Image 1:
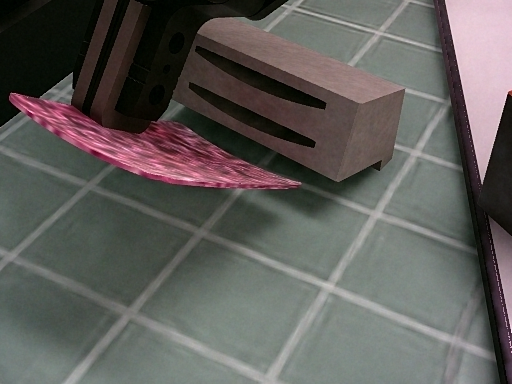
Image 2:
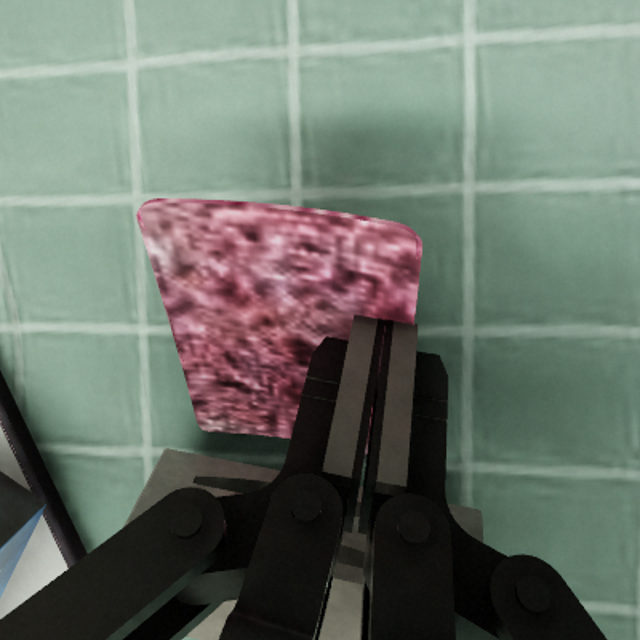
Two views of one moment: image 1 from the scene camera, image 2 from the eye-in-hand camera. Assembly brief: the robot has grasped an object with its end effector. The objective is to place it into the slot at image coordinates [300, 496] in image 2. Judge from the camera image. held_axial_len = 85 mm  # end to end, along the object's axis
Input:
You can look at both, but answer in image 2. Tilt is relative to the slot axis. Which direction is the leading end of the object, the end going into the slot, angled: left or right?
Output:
right
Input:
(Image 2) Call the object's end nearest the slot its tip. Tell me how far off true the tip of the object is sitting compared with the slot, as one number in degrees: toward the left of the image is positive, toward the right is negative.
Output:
-4.9°
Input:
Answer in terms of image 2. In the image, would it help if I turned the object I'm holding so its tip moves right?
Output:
No
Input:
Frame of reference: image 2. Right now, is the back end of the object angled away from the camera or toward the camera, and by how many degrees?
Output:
Toward the camera, 17.9 degrees
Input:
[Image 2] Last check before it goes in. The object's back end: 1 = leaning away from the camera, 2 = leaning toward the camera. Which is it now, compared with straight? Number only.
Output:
2
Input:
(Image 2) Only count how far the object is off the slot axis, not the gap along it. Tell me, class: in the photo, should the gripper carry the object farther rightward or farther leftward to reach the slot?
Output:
It should carry it farther rightward.
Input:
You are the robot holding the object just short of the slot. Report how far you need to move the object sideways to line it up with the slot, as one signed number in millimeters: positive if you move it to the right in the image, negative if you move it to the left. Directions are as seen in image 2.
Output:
+1.8 mm
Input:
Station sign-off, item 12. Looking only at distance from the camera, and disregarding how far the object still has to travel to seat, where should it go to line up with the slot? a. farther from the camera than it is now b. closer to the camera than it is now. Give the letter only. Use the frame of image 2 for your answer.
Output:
b
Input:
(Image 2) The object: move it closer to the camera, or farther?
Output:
Closer
